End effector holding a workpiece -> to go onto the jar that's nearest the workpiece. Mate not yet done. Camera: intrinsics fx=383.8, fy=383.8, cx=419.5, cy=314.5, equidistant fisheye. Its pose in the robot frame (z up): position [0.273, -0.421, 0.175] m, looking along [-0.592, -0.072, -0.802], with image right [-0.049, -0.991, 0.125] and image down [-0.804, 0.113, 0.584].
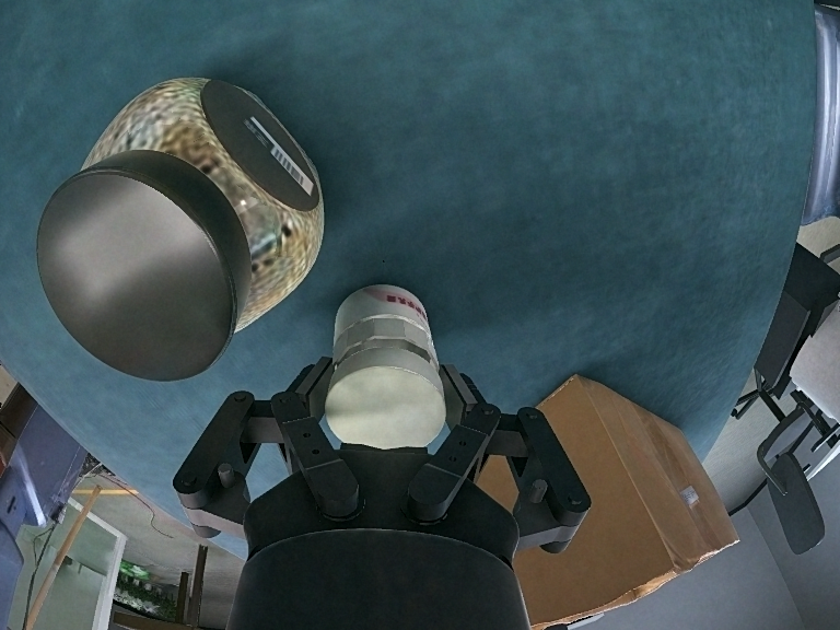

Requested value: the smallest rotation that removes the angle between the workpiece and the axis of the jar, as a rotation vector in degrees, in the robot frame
[4, -9, 0]
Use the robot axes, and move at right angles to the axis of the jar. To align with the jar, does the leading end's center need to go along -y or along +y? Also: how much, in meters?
-y, 0.0005 m
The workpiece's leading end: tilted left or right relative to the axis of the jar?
Right
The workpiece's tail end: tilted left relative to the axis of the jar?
Yes
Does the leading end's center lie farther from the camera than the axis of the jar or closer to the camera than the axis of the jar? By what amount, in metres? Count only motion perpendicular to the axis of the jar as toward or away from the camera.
Farther, 0.0044 m
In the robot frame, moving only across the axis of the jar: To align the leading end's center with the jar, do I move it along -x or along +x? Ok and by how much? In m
+x, 0.0043 m
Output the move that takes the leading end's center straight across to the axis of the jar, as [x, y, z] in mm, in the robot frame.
[4.3, -0.5, 0.0]
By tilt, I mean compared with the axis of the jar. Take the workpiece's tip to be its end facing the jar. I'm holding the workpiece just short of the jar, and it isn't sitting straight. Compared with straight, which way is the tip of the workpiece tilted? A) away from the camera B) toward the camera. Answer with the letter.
A
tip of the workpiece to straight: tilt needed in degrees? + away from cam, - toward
-8.6°
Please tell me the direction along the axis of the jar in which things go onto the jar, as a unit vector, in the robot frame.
[0.00, 0.00, -1.00]
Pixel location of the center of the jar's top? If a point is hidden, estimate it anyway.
[385, 377]
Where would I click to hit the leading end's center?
[386, 394]
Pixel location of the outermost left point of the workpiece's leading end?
[330, 394]
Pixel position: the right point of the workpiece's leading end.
[443, 392]
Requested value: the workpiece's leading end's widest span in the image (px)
113 px
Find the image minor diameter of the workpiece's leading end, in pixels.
87 px
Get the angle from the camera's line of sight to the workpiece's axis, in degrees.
39.3°
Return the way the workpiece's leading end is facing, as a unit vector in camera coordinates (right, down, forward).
[-0.04, -0.46, 0.89]
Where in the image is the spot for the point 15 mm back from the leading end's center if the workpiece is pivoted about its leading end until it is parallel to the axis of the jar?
[388, 418]
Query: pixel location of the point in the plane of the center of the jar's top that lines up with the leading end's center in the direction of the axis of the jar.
[385, 383]
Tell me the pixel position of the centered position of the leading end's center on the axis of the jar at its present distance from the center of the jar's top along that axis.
[386, 387]
